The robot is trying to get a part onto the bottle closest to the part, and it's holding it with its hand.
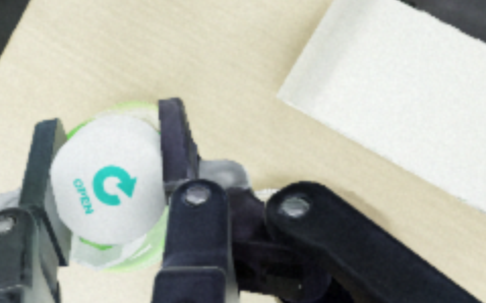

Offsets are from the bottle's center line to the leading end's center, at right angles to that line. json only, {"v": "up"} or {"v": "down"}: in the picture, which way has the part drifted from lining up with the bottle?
{"v": "up"}
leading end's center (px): (117, 168)
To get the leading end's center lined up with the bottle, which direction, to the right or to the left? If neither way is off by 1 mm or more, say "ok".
left
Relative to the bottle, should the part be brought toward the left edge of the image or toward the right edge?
It should be brought toward the left edge.
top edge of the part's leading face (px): (117, 114)
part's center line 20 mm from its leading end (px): (108, 186)
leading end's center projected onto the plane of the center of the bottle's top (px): (124, 156)
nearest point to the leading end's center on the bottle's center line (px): (85, 256)
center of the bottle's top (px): (96, 234)
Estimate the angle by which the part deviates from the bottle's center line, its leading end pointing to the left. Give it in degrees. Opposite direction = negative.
-1
